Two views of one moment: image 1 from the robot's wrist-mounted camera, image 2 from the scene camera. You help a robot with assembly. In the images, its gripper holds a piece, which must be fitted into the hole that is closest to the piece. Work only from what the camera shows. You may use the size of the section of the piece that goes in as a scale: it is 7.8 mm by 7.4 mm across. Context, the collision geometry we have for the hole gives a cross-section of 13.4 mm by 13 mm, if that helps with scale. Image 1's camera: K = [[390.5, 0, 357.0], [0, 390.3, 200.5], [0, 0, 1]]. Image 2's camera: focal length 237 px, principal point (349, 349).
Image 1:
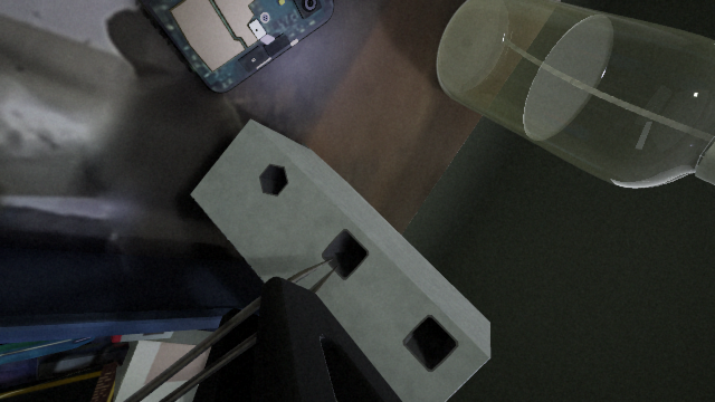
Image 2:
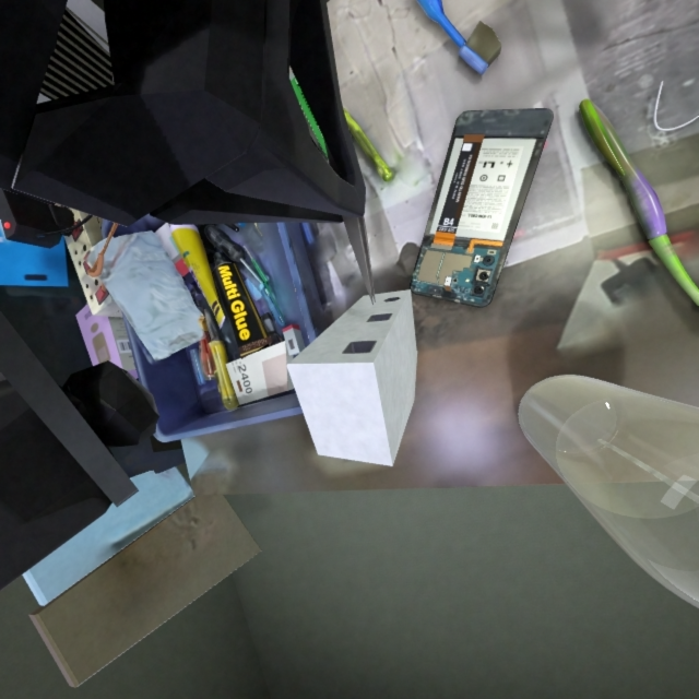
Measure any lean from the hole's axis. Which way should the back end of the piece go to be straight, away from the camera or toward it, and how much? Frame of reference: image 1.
Away from the camera, 6.3 degrees.

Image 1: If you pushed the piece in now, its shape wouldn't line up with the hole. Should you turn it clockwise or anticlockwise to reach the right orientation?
Turn it anticlockwise.

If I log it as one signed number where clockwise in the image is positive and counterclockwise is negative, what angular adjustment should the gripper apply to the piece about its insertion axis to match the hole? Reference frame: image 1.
-12.7°

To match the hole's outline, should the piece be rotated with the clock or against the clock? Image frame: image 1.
against

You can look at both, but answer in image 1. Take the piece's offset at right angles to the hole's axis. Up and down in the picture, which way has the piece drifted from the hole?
Down

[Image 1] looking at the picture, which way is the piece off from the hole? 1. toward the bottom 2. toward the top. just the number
1

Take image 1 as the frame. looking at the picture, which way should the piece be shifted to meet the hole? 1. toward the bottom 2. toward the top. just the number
2

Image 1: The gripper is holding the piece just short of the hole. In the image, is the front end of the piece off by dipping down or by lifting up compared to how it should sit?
up

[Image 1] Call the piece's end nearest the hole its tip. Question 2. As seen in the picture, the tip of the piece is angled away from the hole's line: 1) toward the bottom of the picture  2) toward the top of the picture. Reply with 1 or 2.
2

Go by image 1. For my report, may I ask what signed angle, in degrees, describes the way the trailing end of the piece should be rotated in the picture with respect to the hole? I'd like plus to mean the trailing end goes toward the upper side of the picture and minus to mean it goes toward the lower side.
+8.6°
